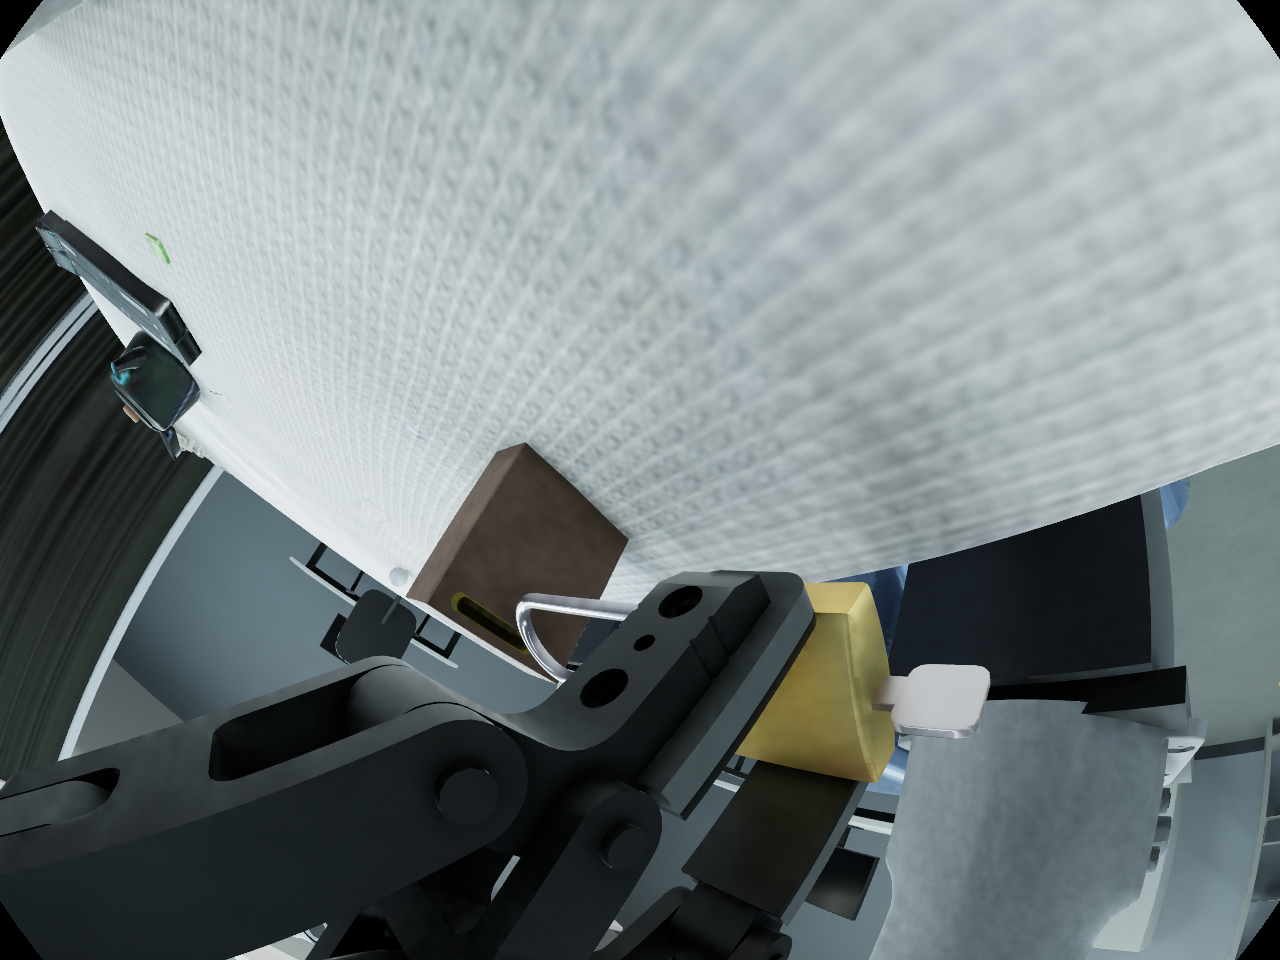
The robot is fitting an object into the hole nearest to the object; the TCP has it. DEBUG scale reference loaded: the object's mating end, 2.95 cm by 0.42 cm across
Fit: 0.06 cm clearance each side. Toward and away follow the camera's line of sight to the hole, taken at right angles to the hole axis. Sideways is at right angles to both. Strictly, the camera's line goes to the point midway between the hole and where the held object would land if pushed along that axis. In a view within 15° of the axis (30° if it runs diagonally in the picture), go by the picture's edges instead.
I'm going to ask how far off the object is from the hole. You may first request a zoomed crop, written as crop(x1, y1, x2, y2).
crop(310, 360, 840, 890)
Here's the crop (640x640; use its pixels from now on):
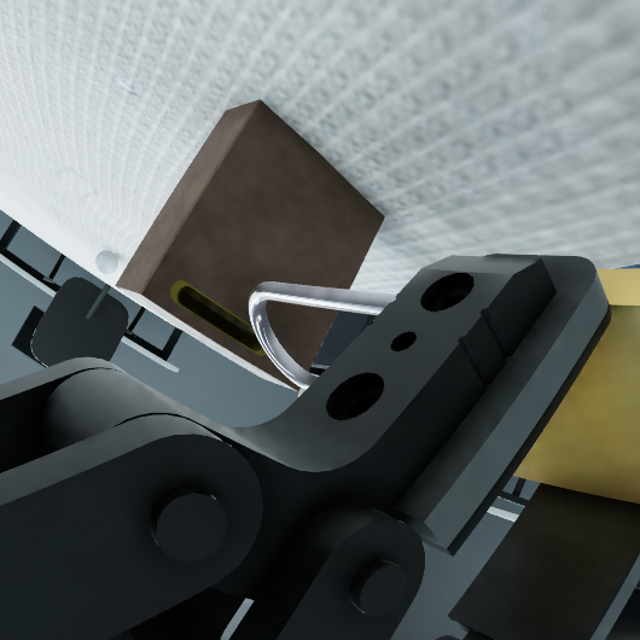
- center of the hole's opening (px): (222, 320)
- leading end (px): (259, 331)
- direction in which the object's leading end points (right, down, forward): [-0.69, 0.11, 0.71]
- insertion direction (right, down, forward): [-0.67, 0.10, 0.73]
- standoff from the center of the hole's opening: 20.5 mm
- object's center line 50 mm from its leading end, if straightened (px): (395, 365)
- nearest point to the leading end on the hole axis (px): (259, 330)
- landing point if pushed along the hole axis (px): (222, 321)

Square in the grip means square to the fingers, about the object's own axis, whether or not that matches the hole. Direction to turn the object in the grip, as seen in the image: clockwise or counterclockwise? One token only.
counterclockwise

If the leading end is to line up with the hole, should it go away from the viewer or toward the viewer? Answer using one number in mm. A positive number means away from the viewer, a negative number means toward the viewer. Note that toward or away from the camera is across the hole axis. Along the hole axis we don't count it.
0.0

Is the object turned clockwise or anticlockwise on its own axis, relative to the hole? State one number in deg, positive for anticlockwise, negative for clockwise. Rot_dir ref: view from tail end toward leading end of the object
-31

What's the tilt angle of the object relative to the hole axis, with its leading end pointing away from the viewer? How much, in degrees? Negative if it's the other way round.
-1
